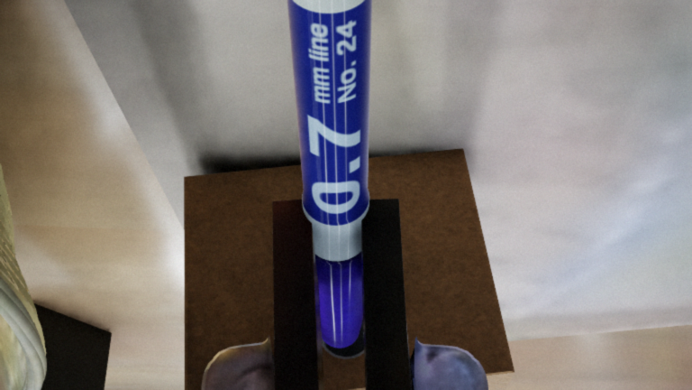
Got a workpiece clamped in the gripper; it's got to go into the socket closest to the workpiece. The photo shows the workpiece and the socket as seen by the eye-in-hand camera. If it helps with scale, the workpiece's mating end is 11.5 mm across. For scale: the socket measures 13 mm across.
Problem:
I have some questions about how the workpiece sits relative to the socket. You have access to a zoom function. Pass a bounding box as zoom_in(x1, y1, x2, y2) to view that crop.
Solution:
zoom_in(210, 200, 400, 390)
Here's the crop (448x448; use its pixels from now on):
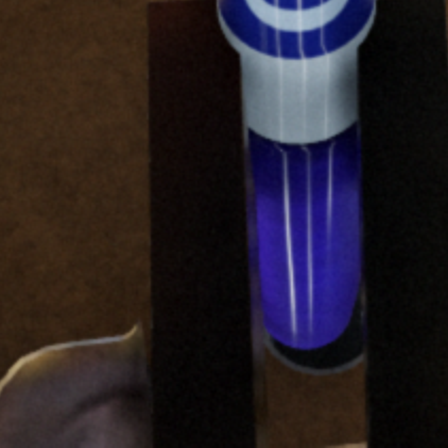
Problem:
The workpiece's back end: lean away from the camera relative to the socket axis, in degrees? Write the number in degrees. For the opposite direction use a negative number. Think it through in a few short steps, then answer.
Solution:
Leading end at (306, 304)
50 mm back along its center line: (297, 37)
If it were straight, that would be at (290, 65)
The difference has a component of 28.1 px further from the camera
At about 11.34 px/mm, that's 28.1 / 11.34 = 2.5 mm
Its back end leans asin(2.5 / 50) = 3° that way, so its leading end points nearer to the camera
Answer: 3
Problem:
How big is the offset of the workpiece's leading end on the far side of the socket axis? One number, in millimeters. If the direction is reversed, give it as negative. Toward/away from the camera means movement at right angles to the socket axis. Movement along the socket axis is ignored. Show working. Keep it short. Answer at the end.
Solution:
Leading end at (306, 304), socket at (321, 311)
Gap along the axis ≈ 17.5 mm
Pushed straight in, it lands at (309, 364)
Its miss has a component of 51.7 px nearer to the camera
Scale that way ≈ 8.75 px/mm
Offset = 51.7 / 8.75 = 5.9 mm
Answer: -5.9
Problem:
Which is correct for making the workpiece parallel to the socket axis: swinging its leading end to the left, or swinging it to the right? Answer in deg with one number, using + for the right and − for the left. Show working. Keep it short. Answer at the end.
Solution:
Leading end at (306, 304)
50 mm back along its center line: (297, 37)
If it were straight, that would be at (290, 65)
The difference has a component of 8.5 px to the right
At about 12.92 px/mm, that's 8.5 / 12.92 = 0.7 mm
Its back end leans asin(0.7 / 50) = 1° that way, so its leading end points to the left
Answer: 1
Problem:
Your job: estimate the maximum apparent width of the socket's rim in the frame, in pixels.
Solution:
118
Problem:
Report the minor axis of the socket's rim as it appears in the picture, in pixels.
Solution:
111
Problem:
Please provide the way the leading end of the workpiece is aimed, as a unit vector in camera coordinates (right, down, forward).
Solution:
[0.01, 0.56, 0.83]
